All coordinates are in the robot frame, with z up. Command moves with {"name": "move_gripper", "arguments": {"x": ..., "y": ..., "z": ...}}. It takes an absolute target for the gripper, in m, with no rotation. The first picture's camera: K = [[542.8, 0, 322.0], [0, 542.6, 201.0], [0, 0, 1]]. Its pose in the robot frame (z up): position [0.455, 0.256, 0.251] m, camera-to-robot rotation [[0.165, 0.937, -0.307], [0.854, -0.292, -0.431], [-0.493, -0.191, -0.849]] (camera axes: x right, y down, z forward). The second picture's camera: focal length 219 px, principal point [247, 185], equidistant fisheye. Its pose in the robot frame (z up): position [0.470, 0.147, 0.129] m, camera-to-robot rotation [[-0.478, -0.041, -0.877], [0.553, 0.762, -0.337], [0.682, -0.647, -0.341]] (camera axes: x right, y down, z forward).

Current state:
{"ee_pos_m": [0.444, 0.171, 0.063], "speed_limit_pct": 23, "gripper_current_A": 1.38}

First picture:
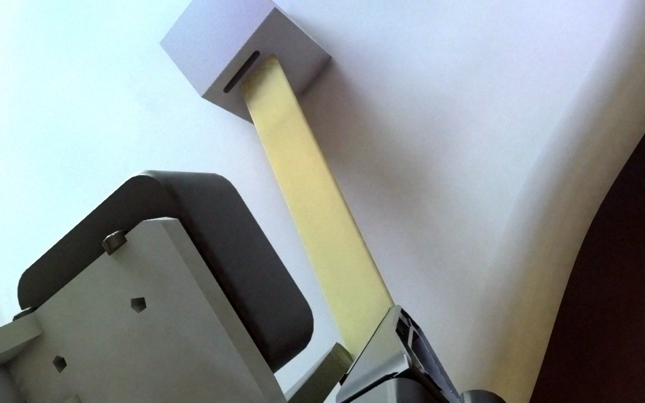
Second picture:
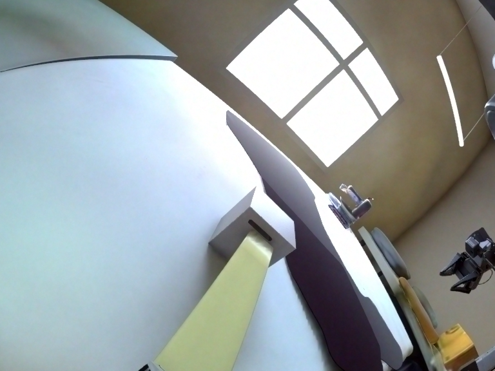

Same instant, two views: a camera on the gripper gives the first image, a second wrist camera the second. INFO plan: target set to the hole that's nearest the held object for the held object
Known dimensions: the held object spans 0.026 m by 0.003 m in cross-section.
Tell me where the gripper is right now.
[0.444, 0.171, 0.063]
